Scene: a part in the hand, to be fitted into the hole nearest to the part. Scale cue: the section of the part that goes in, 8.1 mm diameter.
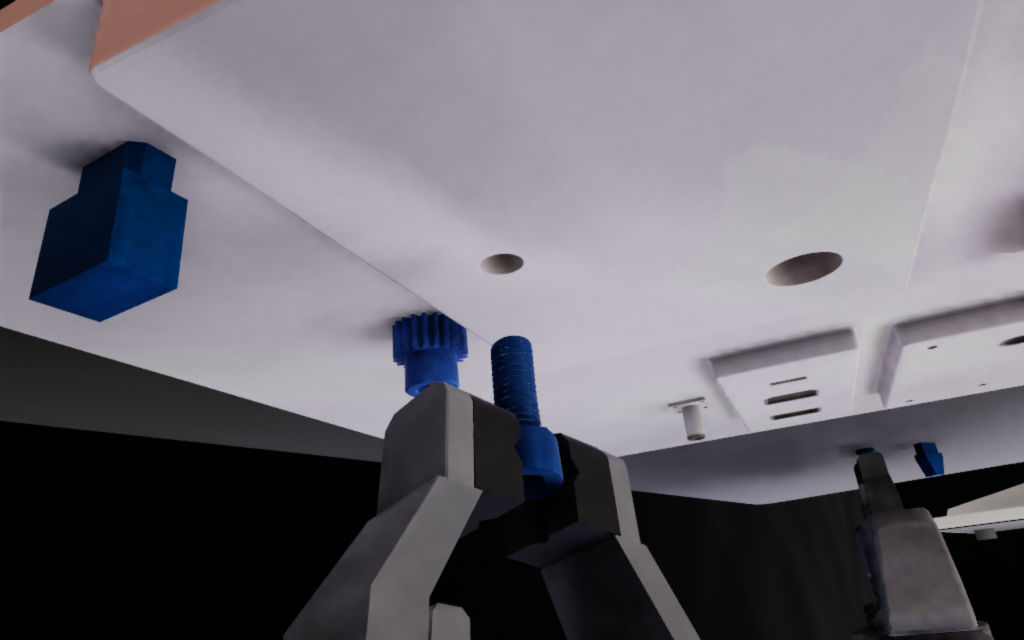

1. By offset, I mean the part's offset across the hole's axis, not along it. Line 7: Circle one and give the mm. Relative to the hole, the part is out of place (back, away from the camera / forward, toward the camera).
Forward, toward the camera, 6.7 mm
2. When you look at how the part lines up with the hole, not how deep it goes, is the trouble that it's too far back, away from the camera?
No
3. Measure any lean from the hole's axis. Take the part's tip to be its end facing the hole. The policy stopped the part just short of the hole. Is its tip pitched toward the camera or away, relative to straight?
Its tip is pitched away from the camera.
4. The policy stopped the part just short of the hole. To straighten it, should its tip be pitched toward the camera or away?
Its tip should be pitched toward the camera.
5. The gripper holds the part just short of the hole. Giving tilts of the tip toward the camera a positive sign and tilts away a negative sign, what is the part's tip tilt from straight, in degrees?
-16°
